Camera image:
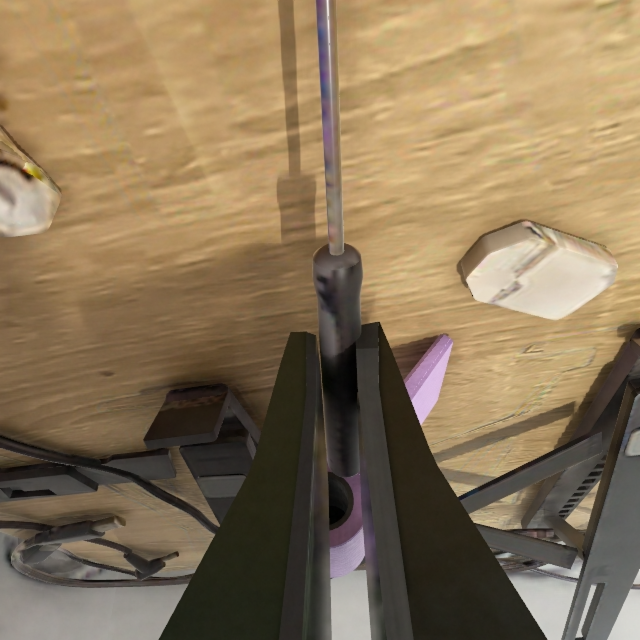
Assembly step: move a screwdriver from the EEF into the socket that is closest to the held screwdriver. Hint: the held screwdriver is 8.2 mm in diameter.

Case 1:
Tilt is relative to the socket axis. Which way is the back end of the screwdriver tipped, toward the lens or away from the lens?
Away from the lens

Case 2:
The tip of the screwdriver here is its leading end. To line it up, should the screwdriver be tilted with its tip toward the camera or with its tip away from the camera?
Tilt it 12° with its tip away from the camera.

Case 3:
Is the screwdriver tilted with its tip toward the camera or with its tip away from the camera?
It's tilted 12° with its tip toward the camera.

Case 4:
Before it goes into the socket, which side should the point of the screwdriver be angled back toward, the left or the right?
It should be angled back toward the right.

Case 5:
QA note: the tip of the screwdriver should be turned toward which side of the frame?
Right

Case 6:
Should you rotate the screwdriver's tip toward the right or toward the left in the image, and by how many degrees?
Toward the right, 2°

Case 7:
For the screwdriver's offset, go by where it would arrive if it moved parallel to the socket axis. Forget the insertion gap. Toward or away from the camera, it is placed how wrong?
Too far away from the camera

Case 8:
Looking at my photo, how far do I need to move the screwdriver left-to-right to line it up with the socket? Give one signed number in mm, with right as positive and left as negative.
-6 mm

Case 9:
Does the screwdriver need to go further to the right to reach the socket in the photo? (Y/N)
N

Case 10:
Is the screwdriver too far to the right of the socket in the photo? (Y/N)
Y
